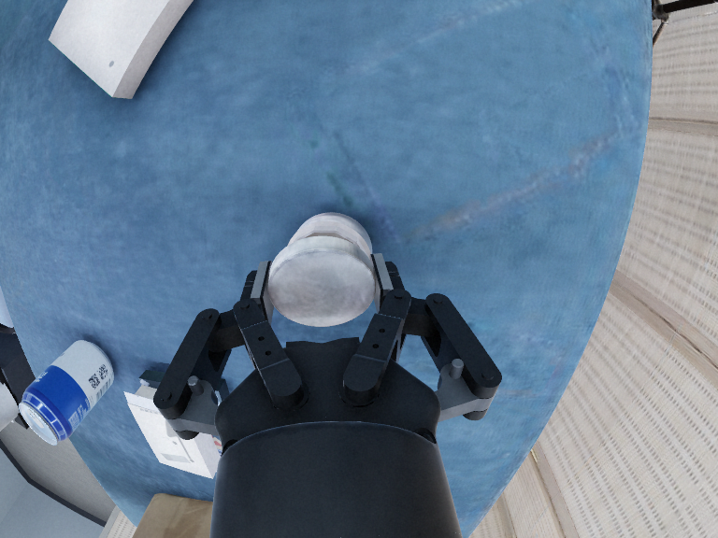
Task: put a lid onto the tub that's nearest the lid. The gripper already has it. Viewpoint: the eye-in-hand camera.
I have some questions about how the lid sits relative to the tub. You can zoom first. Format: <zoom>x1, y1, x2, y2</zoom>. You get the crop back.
<zoom>230, 140, 410, 320</zoom>
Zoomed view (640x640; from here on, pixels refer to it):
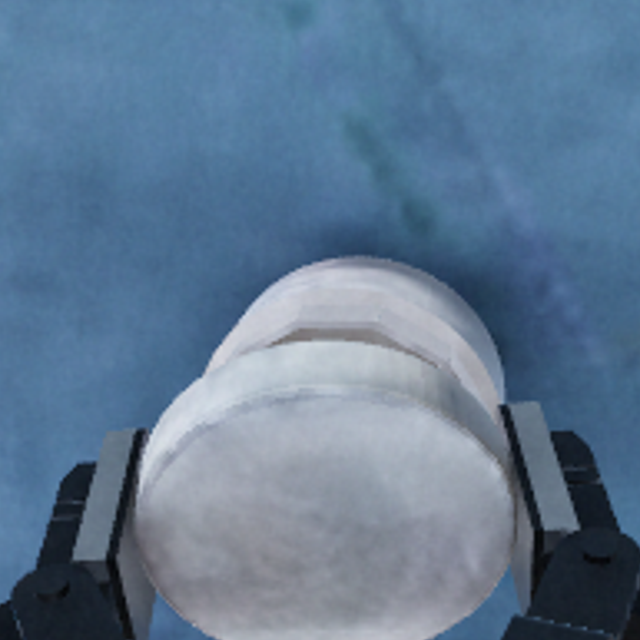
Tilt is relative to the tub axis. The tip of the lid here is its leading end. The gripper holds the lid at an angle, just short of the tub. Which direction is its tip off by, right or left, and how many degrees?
Left, 13 degrees
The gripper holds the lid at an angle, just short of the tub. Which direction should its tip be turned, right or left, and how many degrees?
Right, 13 degrees
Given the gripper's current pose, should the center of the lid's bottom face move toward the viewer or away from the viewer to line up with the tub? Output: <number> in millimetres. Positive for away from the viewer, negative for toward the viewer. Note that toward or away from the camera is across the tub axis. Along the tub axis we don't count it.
2
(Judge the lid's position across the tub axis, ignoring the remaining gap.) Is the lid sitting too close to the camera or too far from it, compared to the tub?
Too close
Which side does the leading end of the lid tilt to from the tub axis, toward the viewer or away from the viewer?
toward
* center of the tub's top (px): (339, 463)
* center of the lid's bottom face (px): (325, 487)
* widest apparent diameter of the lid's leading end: 368 px
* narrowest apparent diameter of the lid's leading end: 272 px
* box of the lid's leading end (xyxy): [141, 337, 508, 609]
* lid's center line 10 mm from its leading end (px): (326, 531)
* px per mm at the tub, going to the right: 5.9
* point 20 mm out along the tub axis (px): (323, 513)
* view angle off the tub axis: 24 deg
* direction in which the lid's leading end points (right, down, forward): [-0.10, -0.66, 0.75]
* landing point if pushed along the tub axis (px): (337, 450)
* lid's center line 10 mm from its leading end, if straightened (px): (316, 514)
